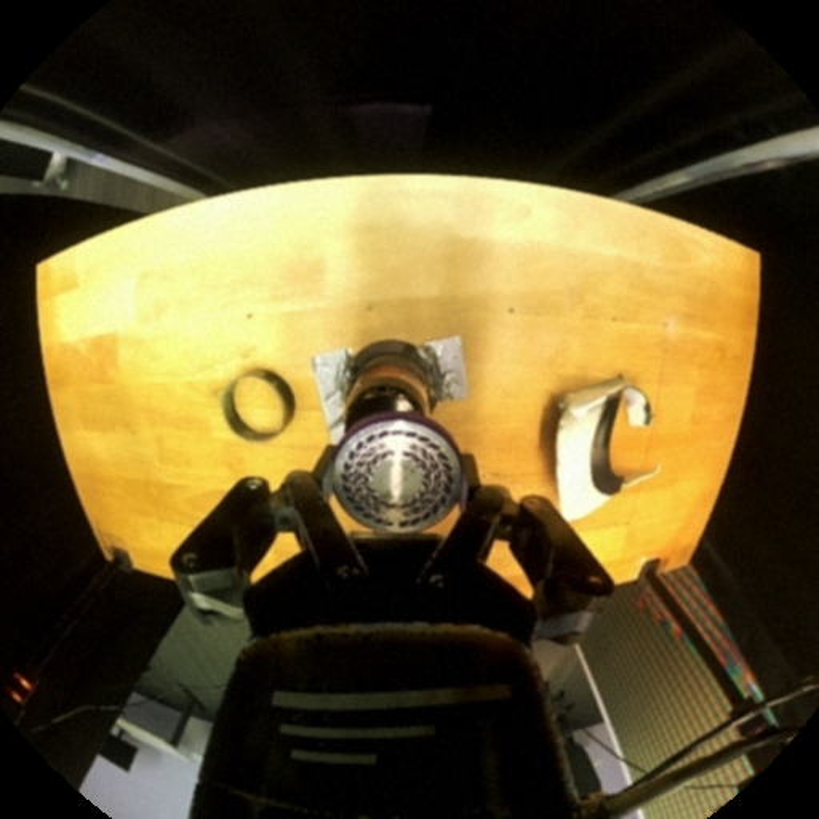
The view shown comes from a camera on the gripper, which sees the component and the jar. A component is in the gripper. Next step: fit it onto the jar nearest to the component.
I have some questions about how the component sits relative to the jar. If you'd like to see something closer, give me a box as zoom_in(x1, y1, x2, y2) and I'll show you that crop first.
zoom_in(290, 330, 550, 590)
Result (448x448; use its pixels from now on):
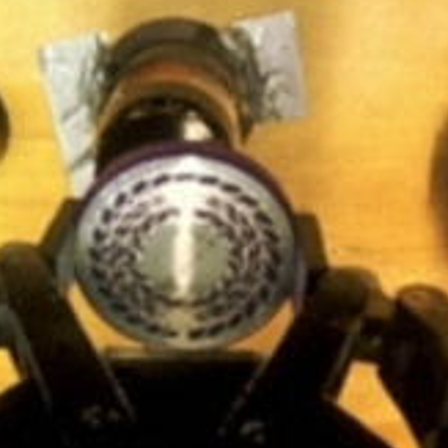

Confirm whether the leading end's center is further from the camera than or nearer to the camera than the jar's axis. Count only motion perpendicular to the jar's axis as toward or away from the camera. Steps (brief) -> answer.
Leading end at [185, 247], jar at [162, 177]
Gap along the axis ≈ 84.6 mm
Pushed straight on, it lands at [190, 151]
Its miss has a component of 29.7 px nearer to the camera
Scale that way ≈ 2.19 px/mm
Offset = 29.7 / 2.19 = 13.6 mm
So: nearer

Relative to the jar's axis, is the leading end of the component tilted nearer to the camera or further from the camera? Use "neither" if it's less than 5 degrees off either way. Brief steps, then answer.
If it were straight, the component would be seen about 29° from end-on
It's seen about 27° from end-on
Its tail end leans 29 - 27 = 2° nearer to the camera, so its leading end points further from the camera
So: neither
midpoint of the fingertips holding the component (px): [186, 225]
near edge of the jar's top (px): [169, 111]
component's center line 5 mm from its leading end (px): [185, 255]
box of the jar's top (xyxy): [93, 110, 231, 239]
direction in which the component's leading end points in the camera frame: [-0.01, -0.28, 0.96]
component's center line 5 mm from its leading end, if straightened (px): [184, 255]
